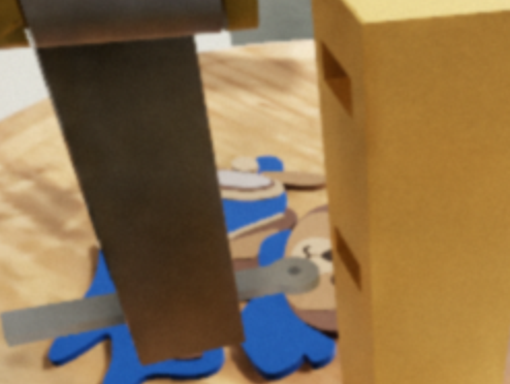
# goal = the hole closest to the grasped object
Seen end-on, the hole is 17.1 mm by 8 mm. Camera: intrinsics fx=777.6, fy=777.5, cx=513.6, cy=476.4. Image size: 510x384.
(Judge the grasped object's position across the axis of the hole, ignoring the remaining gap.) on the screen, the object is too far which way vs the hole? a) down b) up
a
